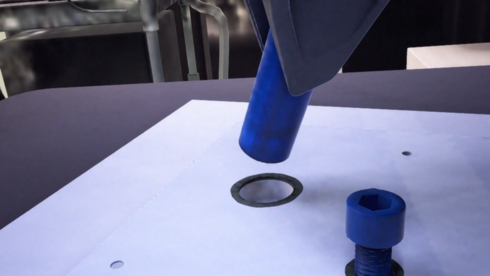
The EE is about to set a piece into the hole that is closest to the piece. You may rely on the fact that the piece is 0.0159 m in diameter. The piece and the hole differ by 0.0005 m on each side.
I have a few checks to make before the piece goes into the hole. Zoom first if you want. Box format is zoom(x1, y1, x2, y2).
zoom(170, 50, 370, 250)
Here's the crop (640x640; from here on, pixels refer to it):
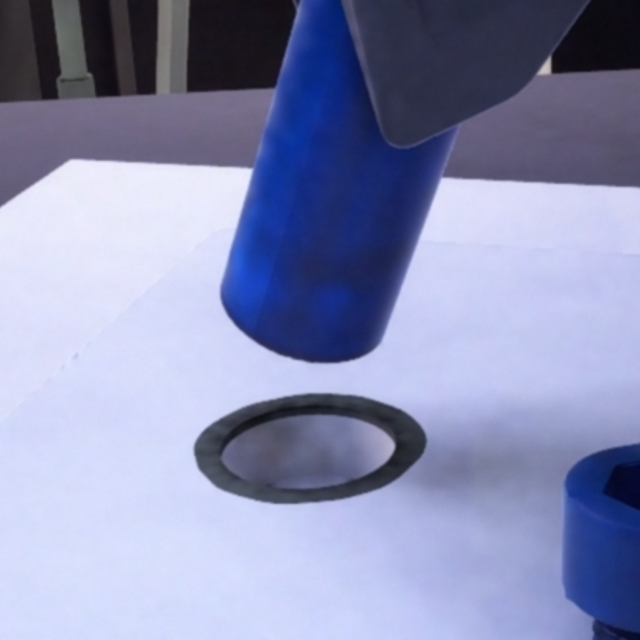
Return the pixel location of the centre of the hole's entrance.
(307, 445)
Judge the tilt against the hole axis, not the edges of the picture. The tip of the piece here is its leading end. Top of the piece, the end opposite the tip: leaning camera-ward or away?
Camera-ward
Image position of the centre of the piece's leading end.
(301, 310)
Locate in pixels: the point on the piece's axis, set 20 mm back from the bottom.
(359, 132)
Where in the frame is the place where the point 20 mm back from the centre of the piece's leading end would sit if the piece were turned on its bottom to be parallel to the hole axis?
(286, 103)
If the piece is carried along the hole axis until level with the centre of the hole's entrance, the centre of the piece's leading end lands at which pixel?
(311, 444)
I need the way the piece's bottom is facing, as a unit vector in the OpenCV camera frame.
[-0.23, 0.78, 0.58]
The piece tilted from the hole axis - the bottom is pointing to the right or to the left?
Left
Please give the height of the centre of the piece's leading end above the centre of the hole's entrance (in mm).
14.1 mm
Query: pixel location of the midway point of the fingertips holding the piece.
(413, 51)
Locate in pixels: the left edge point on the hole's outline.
(218, 451)
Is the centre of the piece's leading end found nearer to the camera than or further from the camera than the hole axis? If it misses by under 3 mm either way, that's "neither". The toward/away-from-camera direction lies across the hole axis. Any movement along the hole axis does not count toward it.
neither
